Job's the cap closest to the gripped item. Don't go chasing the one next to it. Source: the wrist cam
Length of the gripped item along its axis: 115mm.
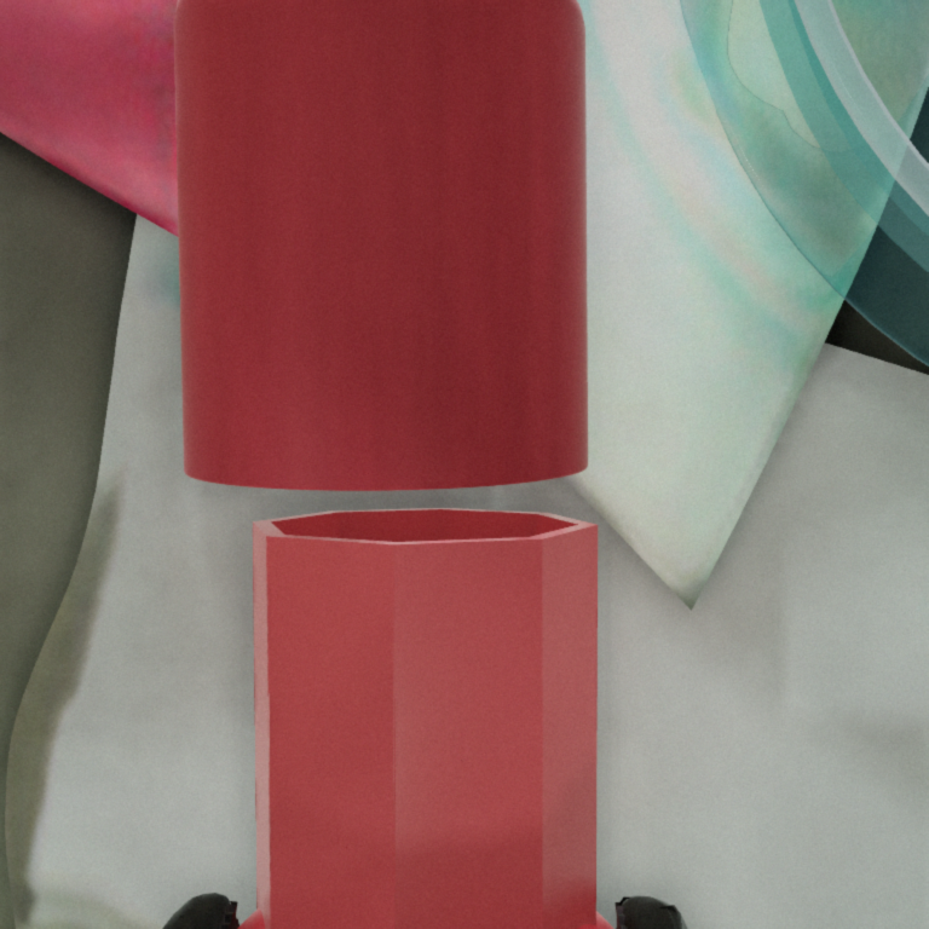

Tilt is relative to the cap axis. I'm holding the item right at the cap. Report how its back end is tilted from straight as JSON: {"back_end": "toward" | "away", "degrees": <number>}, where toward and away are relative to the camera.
{"back_end": "toward", "degrees": 3}
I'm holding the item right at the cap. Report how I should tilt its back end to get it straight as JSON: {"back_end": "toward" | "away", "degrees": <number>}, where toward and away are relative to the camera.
{"back_end": "away", "degrees": 3}
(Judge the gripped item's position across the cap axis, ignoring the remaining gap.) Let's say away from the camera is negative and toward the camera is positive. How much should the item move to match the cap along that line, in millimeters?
-4.2 mm
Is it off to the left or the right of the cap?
right
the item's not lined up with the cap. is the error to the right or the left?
to the right
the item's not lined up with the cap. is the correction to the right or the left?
to the left
